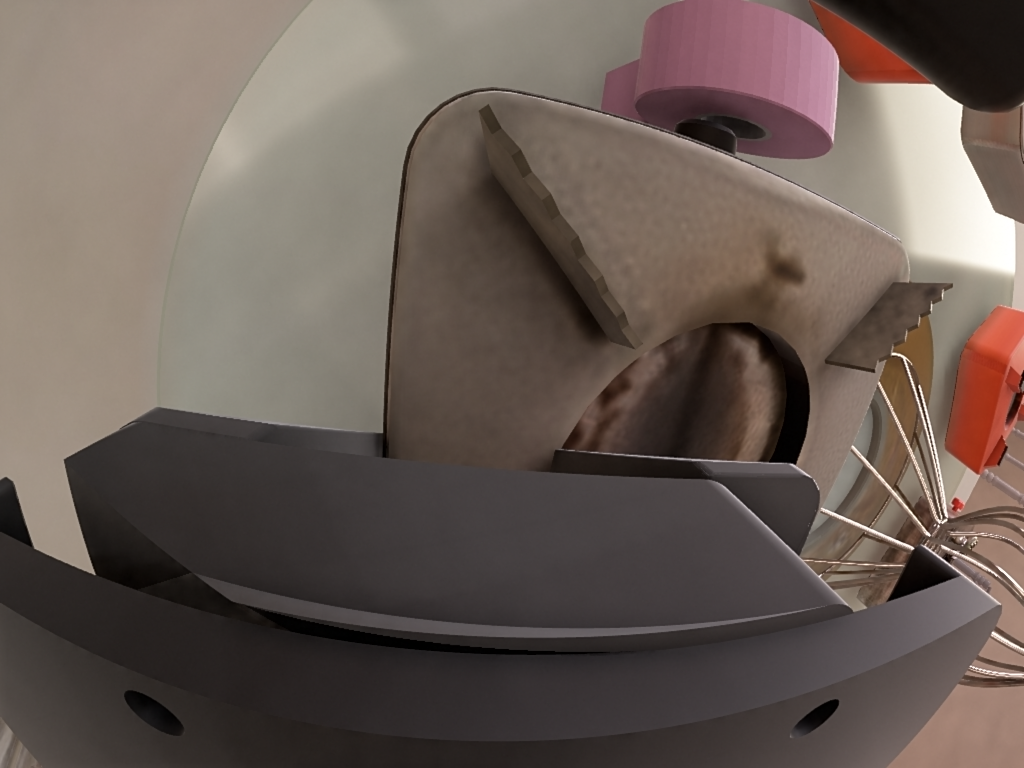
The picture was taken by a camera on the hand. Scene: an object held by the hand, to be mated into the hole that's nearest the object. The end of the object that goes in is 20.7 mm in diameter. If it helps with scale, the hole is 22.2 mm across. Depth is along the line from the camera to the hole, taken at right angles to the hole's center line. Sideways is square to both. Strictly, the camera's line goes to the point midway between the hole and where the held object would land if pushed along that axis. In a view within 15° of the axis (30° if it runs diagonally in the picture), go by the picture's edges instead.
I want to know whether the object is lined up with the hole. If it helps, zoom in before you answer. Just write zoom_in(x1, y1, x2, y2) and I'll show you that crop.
zoom_in(600, 50, 940, 390)
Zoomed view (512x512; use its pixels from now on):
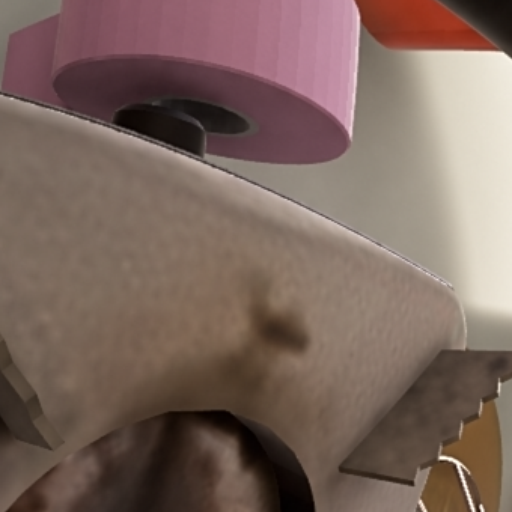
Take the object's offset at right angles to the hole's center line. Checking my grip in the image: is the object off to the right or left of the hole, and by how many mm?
Left, 8.3 mm
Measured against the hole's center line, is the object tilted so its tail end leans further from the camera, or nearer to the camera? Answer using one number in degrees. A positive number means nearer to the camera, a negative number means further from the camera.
-3
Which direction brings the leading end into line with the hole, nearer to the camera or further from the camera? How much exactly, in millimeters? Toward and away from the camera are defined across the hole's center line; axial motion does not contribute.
8.7 mm further
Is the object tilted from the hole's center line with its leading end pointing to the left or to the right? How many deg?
1 degree right
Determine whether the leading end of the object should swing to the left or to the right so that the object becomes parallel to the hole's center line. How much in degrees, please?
1 degree left
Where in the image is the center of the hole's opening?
(200, 117)
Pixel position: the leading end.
(161, 115)
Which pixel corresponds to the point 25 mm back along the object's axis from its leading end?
(141, 227)
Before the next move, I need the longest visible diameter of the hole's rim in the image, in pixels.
101
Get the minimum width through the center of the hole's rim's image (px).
28
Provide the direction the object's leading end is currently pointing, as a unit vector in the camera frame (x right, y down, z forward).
[0.15, -0.91, -0.39]
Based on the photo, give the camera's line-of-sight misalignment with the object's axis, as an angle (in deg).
77
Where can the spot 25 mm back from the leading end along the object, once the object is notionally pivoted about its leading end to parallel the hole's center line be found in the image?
(143, 227)
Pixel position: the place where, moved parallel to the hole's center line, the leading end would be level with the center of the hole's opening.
(163, 97)
